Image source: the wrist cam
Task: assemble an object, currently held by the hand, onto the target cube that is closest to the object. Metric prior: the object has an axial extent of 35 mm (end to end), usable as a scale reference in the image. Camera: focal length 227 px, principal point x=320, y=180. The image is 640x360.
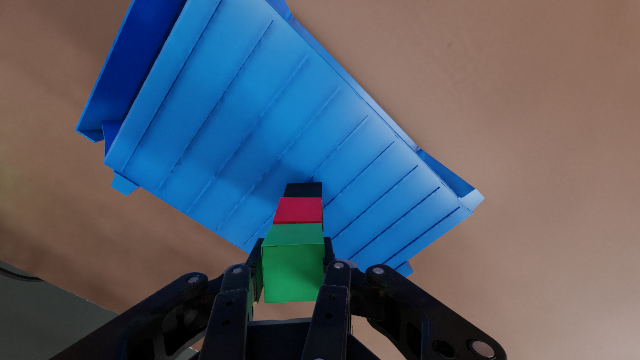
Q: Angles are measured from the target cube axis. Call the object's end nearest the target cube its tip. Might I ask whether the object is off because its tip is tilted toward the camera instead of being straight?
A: No
